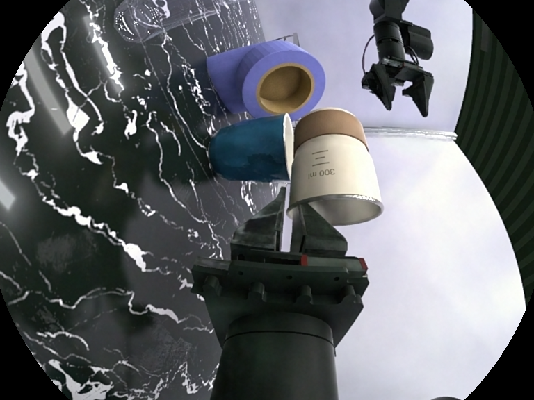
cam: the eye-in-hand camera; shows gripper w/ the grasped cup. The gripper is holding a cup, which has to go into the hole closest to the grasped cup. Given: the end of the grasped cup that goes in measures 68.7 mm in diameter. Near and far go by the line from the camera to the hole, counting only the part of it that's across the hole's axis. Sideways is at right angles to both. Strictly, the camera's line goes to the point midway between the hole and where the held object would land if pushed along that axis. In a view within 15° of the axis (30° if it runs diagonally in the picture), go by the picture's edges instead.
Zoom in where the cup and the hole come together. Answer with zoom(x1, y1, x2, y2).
zoom(240, 20, 470, 250)
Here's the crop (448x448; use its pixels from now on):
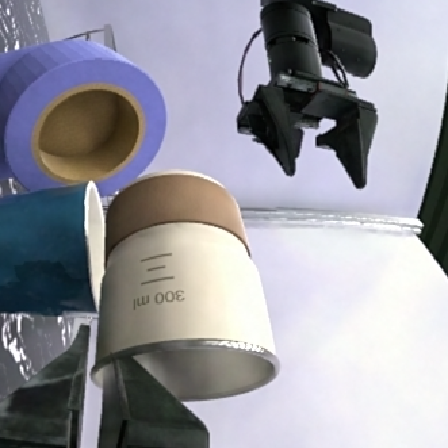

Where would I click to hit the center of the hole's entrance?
x=90, y=137

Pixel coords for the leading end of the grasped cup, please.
x=171, y=214

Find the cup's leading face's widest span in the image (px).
125 px

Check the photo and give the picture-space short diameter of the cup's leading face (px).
82 px

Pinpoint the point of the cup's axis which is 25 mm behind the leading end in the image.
x=176, y=254

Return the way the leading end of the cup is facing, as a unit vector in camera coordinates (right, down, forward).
[0.07, -0.94, 0.34]

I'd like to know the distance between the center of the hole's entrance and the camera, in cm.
25.9 cm

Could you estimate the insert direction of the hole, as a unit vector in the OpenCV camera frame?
[-0.29, -0.84, 0.46]

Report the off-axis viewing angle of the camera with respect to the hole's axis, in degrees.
36°

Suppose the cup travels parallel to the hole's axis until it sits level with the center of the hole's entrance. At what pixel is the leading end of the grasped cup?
x=104, y=130

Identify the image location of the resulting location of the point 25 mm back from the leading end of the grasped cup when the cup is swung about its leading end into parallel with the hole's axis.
x=196, y=248

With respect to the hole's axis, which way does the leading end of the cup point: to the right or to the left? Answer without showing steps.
right
